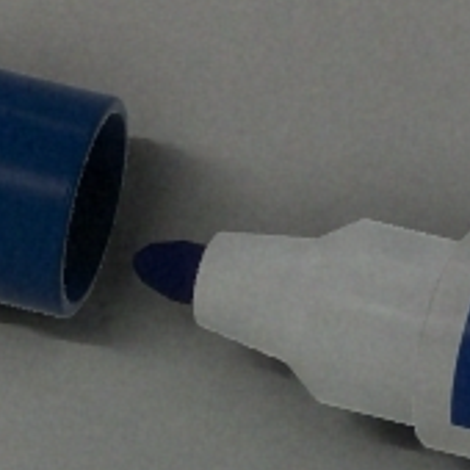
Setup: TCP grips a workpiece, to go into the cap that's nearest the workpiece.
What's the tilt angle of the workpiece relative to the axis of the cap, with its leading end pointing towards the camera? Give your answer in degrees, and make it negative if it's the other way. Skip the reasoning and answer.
-7
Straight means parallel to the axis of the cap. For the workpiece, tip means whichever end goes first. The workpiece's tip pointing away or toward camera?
away
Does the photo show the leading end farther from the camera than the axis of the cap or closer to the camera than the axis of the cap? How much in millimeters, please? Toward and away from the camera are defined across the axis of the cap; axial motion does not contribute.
Closer, 1 mm
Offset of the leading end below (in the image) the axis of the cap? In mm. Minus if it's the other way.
3
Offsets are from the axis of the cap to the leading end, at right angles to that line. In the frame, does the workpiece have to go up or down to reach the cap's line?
It has to go up in the frame.
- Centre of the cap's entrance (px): (95, 208)
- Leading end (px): (133, 259)
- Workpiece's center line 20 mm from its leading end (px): (397, 324)
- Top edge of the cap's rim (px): (118, 112)
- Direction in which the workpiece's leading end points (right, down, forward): [-0.92, -0.24, 0.31]
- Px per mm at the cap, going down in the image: 14.1
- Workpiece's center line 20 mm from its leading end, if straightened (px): (405, 325)
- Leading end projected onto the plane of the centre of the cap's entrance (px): (83, 247)
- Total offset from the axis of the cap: 3 mm
